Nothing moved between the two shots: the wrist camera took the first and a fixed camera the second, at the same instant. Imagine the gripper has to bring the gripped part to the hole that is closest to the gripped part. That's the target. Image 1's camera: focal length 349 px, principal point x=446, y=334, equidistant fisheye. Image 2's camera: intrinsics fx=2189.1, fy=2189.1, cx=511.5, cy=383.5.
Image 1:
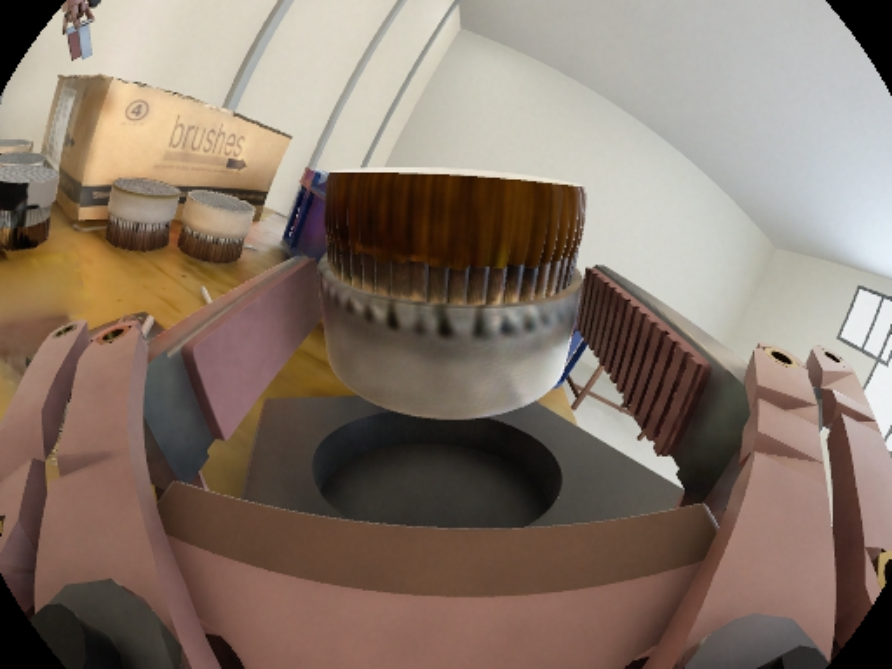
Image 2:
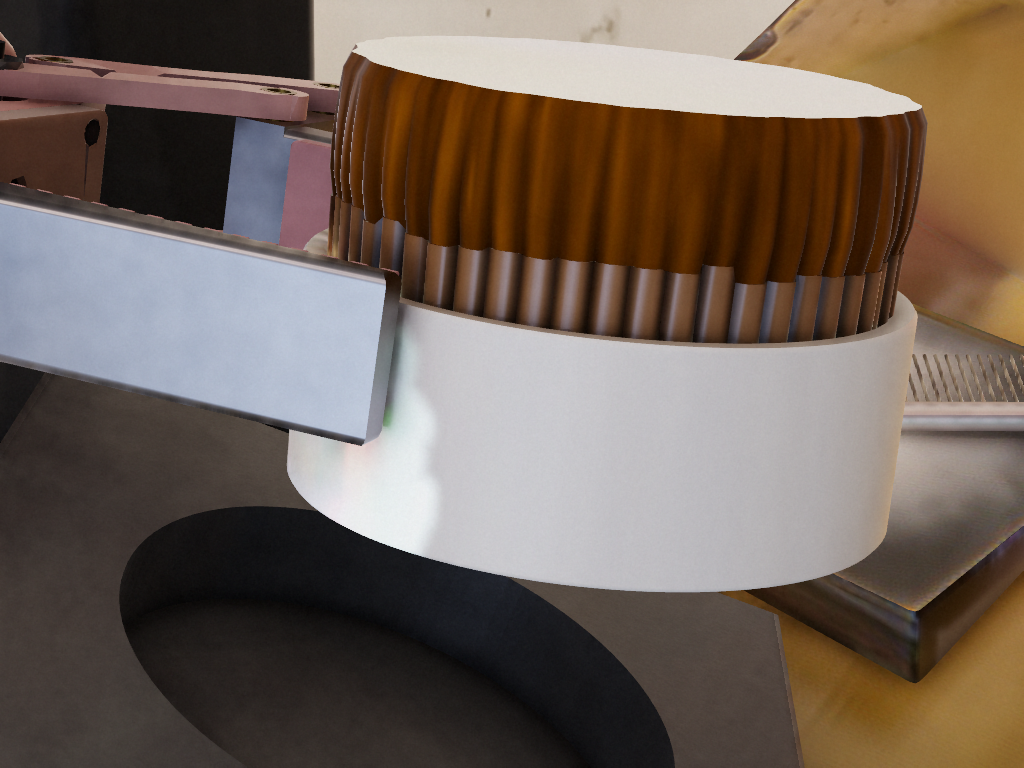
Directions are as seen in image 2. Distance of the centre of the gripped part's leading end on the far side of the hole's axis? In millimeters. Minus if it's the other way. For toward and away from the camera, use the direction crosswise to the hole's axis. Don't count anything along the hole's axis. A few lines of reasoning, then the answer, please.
Image 2: leading end at x=584, y=488, hole at x=403, y=666
Image 1: leading end at x=446, y=340, hole at x=438, y=457
Let g be the gap along the axis, d the offset away from image 2's camera, and s the offset to the right in image 2
s ≈ 13.3 mm
In image 2 it looks 31.7 mm out along the axis: 0.88 g + 0.48 d - 0.01 s = 31.7
In image 1 it looks 0.1 mm across the axis (right is positive): -0.97 d - 0.25 s = 0.1
Solving: g = 38.1 mm, d = -3.5 mm
=> -3.5
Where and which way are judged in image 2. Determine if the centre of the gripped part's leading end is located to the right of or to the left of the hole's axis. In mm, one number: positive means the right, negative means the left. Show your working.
Leading end at x=584, y=488, hole at x=403, y=666
Gap along the axis ≈ 38.3 mm
Pushed straight in, it lands at x=483, y=715
Its miss has a component of 93.1 px to the right
Scale that way ≈ 6.99 px/mm
Offset = 93.1 / 6.99 = 13.3 mm
=> 13.3
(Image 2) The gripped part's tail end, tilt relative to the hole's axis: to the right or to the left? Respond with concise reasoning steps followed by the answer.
Leading end at x=584, y=488
50 mm back along its center line: x=624, y=123
If it were straight, that would be at x=732, y=158
The difference has a component of 113.1 px to the left
At about 7.74 px/mm, that's 113.1 / 7.74 = 14.6 mm
Its tail end leans asin(14.6 / 50) = 17° that way, so its leading end points to the right
=> left
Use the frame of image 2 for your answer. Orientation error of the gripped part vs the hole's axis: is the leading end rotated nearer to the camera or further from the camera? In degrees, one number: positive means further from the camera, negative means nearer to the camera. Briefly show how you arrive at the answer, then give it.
If it were straight, the gripped part would be seen about 68° from end-on
It's seen about 73° from end-on
Its tail end leans 73 - 68 = 5° further from the camera, so its leading end points nearer to the camera
=> -5
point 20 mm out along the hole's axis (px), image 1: x=441, y=404
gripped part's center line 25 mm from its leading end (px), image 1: x=450, y=271
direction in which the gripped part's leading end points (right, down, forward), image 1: [-0.05, 0.88, 0.47]
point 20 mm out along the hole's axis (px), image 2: x=452, y=550
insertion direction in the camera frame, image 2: [-0.37, 0.86, 0.35]
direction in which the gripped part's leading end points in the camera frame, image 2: [-0.10, 0.96, 0.25]
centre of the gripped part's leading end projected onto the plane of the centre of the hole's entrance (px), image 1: x=439, y=439
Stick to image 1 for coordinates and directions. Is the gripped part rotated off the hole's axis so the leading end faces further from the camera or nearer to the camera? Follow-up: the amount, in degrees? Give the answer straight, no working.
further, 18 degrees
